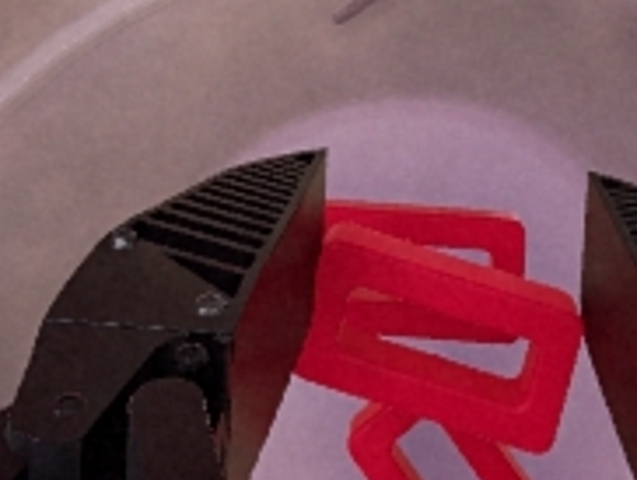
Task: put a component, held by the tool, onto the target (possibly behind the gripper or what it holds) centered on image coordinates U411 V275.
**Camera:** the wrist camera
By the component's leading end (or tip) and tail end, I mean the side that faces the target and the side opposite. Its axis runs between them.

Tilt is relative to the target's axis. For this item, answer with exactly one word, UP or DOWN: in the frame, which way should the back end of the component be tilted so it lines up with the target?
UP

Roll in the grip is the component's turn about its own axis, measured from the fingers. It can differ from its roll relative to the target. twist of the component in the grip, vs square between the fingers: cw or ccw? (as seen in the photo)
cw

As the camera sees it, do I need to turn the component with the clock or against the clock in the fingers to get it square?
against

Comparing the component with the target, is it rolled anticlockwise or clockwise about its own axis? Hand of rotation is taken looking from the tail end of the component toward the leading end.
Clockwise

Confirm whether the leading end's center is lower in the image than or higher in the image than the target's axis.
Lower

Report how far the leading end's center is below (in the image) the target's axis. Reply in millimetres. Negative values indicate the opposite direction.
+2.6
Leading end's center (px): (437, 320)
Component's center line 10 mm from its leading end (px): (436, 345)
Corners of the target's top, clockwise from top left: (302, 203), (528, 219), (523, 348), (291, 331)
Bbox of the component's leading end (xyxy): [295, 216, 580, 427]
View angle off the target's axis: 12 degrees
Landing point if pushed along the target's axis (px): (433, 289)
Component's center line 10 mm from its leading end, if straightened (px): (439, 337)
